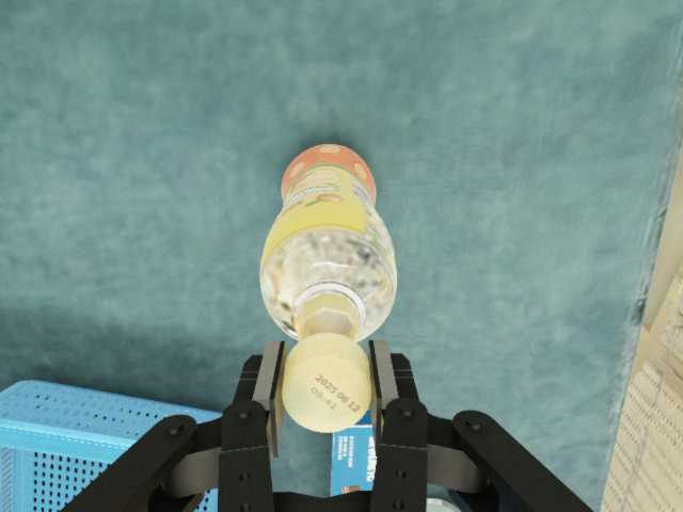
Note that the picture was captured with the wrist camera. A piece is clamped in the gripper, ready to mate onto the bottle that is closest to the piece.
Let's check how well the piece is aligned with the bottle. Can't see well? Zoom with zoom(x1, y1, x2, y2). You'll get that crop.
zoom(260, 280, 420, 440)
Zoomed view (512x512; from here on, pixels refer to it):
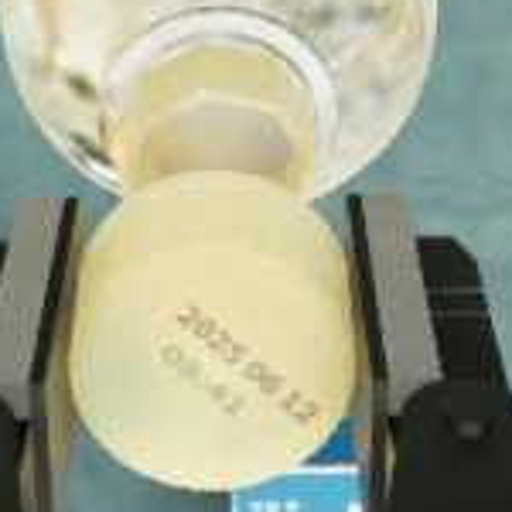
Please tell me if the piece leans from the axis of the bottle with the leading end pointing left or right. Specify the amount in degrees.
Right, 1 degree
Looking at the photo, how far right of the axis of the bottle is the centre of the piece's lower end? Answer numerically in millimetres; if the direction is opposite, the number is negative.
-0.5
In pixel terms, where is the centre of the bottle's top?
[218, 177]
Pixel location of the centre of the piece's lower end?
[214, 291]
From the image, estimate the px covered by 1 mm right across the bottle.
8.0
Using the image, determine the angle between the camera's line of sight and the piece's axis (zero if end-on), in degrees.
31 degrees
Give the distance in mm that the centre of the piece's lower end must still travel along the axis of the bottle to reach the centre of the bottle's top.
23.5 mm
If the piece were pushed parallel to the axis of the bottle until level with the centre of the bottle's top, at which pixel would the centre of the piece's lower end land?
[214, 179]
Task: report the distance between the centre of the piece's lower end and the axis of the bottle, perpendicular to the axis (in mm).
0.6 mm
